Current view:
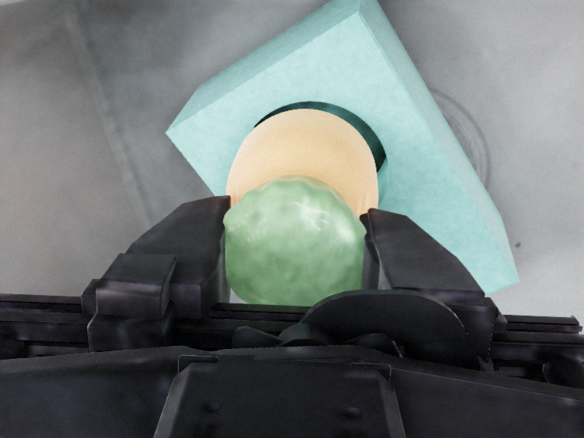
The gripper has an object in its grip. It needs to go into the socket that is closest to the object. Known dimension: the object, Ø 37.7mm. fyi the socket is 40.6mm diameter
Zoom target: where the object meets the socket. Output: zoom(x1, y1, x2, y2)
zoom(180, 50, 510, 380)
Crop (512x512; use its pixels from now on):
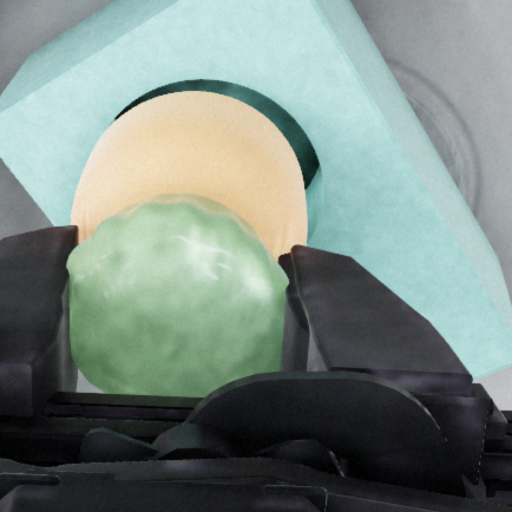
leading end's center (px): (194, 196)
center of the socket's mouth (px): (206, 190)
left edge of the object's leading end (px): (84, 173)
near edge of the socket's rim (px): (231, 82)
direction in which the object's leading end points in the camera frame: [0.09, -0.48, 0.87]
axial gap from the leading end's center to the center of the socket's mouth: 4.8 mm
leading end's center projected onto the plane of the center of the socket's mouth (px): (197, 183)
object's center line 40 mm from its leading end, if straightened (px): (160, 336)

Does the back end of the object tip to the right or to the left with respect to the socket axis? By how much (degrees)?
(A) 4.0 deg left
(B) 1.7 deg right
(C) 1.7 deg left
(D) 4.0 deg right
B

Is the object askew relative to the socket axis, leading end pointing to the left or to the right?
left

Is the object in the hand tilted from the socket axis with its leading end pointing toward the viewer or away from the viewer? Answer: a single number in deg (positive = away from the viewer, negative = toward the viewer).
+3.4

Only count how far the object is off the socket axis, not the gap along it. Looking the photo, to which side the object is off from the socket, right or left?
Left

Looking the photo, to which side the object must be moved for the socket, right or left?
Right

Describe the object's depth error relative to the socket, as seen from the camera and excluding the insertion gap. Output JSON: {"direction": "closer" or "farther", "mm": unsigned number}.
{"direction": "closer", "mm": 0.9}
